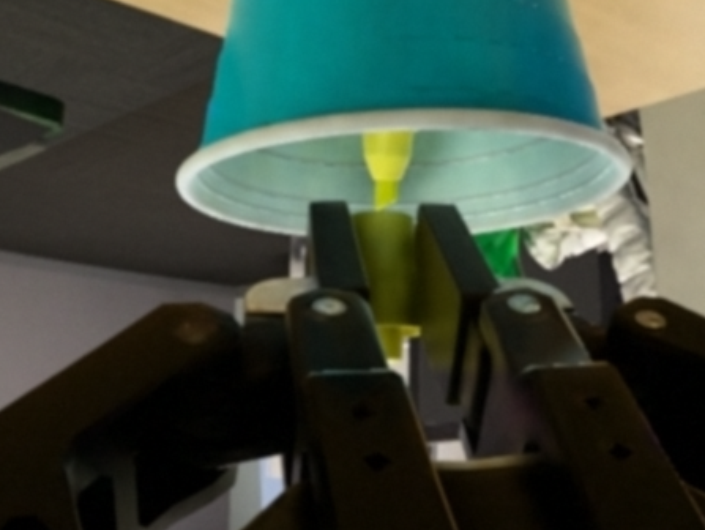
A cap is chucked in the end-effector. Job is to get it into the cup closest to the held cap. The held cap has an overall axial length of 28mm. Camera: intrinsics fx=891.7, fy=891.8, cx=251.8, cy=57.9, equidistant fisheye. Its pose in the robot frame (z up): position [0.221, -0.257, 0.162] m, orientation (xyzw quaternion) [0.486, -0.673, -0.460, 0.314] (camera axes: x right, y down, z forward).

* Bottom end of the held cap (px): (376, 220)
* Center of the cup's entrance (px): (405, 196)
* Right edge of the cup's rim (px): (617, 187)
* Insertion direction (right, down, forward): [0.02, -0.93, 0.38]
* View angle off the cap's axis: 74.9°
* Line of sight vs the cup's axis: 76.7°
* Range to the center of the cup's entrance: 18.9 cm
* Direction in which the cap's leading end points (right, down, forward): [0.02, -0.90, 0.43]
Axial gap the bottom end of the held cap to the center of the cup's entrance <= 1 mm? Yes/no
No
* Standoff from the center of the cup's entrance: 7 mm
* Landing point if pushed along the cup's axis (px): (376, 184)
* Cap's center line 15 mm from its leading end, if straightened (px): (377, 296)
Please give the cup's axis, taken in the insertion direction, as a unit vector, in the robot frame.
[0.00, 0.00, -1.00]
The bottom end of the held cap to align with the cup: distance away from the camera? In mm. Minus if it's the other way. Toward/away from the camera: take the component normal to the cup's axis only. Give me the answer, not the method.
12
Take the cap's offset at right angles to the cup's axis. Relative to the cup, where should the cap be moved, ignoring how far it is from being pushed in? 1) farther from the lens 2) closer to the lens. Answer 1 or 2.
1
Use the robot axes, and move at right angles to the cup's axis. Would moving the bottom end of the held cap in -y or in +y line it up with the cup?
-y
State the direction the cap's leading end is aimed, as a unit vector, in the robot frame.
[-0.05, 0.03, -1.00]
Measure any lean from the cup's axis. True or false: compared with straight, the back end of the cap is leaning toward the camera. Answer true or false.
true
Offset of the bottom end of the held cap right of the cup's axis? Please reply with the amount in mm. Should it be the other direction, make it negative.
-6
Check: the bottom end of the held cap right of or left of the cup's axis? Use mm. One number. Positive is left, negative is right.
6
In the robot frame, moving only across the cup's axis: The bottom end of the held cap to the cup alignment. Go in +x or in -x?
-x
